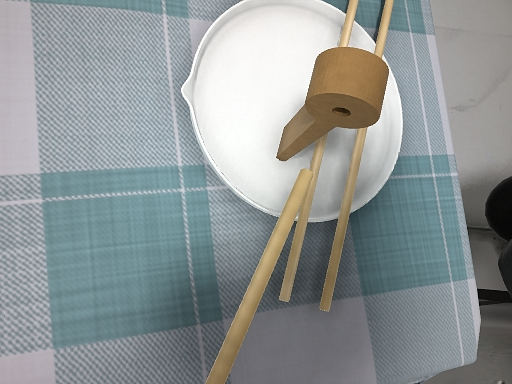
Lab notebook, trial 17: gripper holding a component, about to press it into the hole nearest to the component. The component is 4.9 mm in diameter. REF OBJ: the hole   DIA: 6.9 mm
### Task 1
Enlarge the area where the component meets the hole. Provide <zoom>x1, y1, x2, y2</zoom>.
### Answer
<zoom>220, 60, 400, 240</zoom>
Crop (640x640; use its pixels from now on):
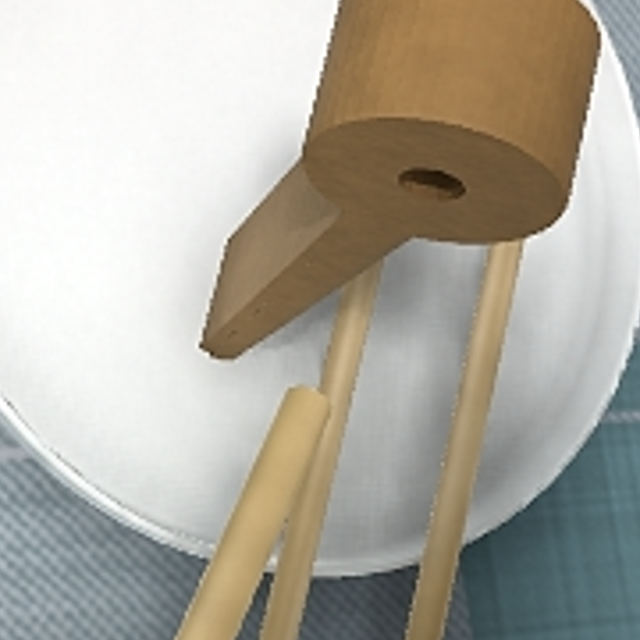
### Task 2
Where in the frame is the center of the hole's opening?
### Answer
(431, 185)
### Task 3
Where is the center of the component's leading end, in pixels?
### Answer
(310, 398)
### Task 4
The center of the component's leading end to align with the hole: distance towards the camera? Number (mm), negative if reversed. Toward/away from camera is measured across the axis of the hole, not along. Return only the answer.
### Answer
-3
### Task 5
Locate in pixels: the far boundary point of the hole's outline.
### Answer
(427, 199)
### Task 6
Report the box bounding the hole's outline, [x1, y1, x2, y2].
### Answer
[398, 168, 465, 200]
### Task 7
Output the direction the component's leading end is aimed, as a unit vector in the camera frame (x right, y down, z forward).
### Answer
[0.39, -0.80, 0.45]
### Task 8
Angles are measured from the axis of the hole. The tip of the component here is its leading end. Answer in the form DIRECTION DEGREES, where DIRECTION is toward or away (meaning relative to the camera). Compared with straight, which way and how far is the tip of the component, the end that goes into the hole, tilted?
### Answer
away 14
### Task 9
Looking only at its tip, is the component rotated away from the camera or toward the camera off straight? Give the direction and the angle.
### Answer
Away from the camera, 14°
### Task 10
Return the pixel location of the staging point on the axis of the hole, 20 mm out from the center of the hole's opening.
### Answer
(390, 364)
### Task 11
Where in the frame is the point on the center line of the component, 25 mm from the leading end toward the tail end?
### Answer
(216, 614)
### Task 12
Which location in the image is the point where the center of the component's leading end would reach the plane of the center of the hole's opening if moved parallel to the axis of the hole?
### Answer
(368, 159)
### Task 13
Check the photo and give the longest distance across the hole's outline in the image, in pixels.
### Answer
68 px
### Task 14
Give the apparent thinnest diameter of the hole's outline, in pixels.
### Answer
30 px
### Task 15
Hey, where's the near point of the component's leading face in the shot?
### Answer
(313, 385)
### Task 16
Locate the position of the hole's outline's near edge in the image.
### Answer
(435, 169)
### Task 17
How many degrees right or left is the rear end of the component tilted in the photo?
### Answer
8° left.
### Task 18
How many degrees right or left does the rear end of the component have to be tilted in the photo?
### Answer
8° right.
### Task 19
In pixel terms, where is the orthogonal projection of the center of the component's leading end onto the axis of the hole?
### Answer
(376, 422)
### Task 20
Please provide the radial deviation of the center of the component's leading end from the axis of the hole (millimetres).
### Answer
7 mm
